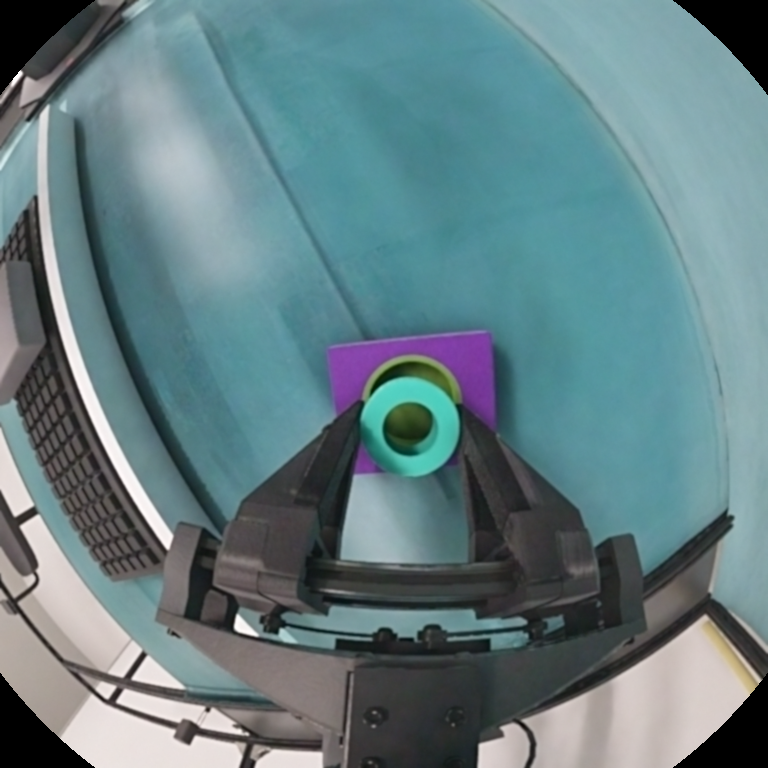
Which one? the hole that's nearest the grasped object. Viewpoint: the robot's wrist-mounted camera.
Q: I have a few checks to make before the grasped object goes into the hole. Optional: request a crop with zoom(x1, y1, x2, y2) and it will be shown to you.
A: zoom(300, 310, 500, 510)
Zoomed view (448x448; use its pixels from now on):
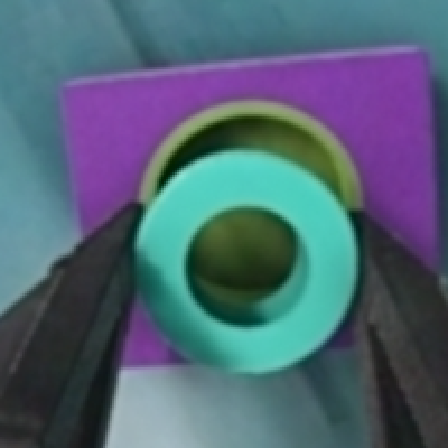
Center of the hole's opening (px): (251, 214)
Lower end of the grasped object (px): (243, 250)
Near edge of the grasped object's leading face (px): (229, 151)
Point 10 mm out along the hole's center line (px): (253, 225)
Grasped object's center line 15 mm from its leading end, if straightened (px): (245, 272)
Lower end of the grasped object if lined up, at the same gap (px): (252, 220)
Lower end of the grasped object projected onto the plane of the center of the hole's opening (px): (242, 242)
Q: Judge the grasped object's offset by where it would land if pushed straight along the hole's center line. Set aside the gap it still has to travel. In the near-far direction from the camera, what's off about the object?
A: It's too far from the camera.
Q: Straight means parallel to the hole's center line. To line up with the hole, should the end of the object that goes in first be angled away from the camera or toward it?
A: toward
